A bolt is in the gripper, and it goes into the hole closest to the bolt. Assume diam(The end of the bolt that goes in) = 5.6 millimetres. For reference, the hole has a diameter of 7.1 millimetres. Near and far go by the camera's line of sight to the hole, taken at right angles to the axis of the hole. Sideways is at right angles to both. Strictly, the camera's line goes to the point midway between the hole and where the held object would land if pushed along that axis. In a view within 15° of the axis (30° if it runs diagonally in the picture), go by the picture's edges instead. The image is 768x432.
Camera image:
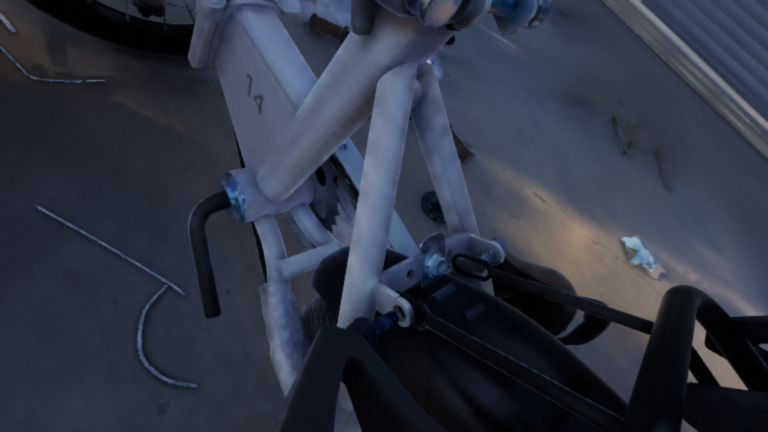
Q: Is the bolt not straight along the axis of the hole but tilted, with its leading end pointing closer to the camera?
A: No

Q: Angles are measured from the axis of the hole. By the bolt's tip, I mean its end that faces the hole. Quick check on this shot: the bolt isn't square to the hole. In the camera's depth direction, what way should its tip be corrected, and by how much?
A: Toward the camera, 17.1°

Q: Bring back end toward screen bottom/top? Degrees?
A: Toward screen bottom, 3.3°

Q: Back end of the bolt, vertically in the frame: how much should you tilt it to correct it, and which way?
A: 3.3°, down

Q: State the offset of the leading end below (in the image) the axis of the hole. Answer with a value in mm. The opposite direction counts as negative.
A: 0
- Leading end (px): (393, 317)
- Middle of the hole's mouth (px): (399, 313)
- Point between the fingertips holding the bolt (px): (339, 332)
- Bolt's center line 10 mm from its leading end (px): (377, 326)
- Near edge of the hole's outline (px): (403, 310)
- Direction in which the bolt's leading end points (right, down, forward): [0.60, -0.07, 0.80]
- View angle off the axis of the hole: 56.5 degrees
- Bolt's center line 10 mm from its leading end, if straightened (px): (374, 330)
